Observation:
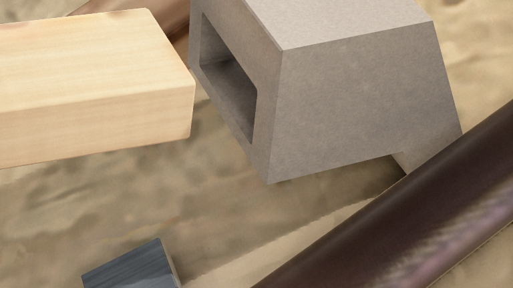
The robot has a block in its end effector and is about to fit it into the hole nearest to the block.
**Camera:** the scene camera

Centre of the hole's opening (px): (226, 77)
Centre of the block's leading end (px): (169, 71)
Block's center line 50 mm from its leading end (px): (23, 91)
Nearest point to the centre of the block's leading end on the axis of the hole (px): (173, 87)
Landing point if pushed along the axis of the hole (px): (222, 60)
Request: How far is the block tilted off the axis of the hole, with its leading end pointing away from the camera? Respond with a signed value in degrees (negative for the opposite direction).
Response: 2
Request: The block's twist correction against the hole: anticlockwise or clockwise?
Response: The twist correction is clockwise.
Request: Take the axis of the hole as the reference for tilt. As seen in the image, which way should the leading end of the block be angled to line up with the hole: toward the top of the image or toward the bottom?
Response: top
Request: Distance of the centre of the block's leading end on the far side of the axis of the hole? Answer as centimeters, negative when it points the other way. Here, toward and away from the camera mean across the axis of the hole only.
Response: 0.05
